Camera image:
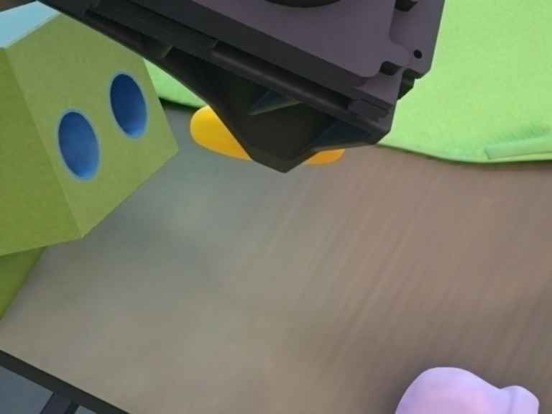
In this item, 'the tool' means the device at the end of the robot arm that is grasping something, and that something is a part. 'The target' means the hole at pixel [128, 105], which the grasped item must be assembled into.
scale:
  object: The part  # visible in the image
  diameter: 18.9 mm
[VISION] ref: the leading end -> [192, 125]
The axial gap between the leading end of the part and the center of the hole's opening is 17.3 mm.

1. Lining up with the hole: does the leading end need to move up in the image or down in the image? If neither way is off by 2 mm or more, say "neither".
up
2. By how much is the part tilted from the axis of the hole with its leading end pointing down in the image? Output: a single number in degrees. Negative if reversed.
-16.1
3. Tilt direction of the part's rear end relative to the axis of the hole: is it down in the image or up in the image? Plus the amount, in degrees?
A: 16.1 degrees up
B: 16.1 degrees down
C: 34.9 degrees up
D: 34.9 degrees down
B
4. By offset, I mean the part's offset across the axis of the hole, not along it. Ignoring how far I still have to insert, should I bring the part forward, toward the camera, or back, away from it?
I should bring it forward.
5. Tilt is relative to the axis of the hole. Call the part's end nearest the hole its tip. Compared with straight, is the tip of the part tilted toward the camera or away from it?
The tip is tilted 4.6° toward the camera.
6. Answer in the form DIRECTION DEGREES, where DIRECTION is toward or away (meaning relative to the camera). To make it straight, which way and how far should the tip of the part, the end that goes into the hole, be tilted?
away 4.6
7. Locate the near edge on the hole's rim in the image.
[111, 108]
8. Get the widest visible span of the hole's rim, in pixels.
63 px
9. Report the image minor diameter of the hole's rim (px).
33 px
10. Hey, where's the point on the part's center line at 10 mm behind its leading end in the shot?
[222, 127]
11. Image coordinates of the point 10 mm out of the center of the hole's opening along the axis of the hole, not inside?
[155, 98]
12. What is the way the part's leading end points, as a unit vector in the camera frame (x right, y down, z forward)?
[-0.93, -0.08, 0.35]
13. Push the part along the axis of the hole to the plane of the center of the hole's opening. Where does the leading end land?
[146, 137]
